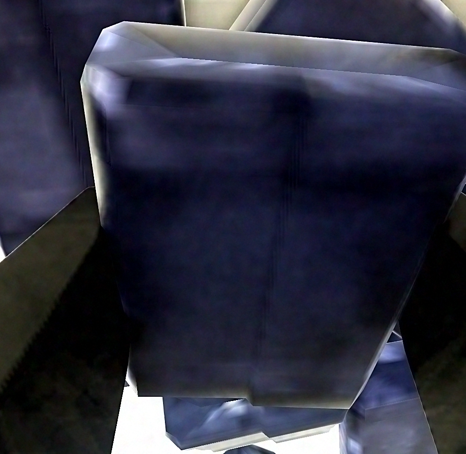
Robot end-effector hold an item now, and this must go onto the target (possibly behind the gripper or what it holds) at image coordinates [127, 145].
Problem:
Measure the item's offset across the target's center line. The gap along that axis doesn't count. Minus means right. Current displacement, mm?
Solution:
-17 mm
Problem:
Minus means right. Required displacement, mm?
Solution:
17 mm
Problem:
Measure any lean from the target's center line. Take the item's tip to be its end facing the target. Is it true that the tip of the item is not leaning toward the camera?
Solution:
No
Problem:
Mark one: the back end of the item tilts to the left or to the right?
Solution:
left
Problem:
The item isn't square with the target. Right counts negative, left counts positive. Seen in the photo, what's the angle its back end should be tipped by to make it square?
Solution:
-6.5°
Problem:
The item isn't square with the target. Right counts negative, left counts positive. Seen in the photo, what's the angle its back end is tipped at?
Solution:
6.5°
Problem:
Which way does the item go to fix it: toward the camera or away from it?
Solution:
Toward the camera, 3 mm.
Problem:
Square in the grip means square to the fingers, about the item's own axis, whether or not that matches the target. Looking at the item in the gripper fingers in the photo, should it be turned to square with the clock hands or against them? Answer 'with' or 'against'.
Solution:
against
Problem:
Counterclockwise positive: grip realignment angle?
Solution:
+6.2°
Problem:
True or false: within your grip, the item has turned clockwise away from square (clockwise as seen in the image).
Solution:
True
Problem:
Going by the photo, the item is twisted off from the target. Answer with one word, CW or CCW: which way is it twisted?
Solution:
CW
